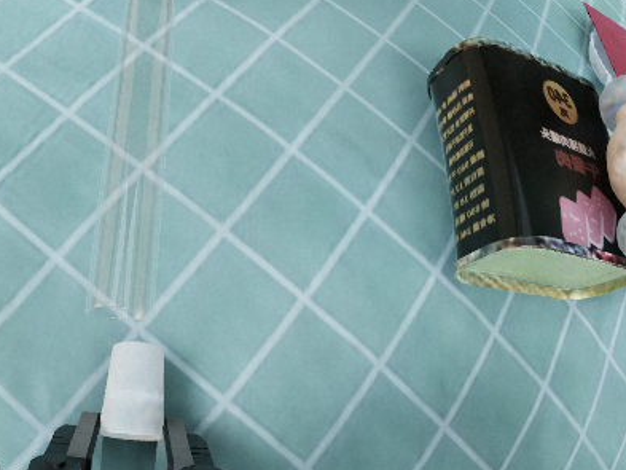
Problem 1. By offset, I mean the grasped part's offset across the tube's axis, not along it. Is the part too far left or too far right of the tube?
right

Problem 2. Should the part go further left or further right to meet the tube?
left

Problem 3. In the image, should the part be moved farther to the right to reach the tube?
No

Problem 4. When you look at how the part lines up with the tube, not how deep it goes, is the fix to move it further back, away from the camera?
No

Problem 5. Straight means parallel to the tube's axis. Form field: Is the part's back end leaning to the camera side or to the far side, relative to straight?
The back end leans 9° to the camera side.

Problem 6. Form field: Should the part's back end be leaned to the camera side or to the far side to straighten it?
The back end should be leaned 9° to the far side.

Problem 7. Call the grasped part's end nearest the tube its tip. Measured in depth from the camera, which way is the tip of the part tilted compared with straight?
Away from the camera
